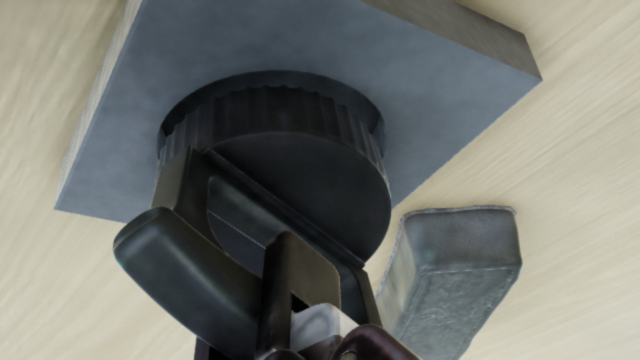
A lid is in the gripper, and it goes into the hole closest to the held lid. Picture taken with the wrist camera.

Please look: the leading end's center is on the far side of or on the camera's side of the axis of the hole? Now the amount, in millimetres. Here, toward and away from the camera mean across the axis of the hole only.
1 mm to the far side
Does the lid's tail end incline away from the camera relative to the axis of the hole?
no
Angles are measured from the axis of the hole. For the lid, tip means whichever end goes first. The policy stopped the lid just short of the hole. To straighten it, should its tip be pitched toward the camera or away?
Its tip should be pitched toward the camera.
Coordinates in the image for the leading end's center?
(270, 177)
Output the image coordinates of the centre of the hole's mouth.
(274, 152)
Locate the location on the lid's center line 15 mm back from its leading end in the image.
(273, 211)
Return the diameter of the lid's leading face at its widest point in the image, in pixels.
223
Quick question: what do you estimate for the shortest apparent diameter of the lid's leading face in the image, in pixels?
167
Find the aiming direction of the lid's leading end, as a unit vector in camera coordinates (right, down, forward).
[-0.10, -0.66, 0.74]
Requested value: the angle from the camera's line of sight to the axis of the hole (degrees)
52
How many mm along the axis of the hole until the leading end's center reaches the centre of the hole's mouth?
9 mm
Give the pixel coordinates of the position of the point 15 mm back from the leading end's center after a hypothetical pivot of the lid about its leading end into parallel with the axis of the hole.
(273, 218)
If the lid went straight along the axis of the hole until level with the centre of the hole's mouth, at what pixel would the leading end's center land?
(269, 154)
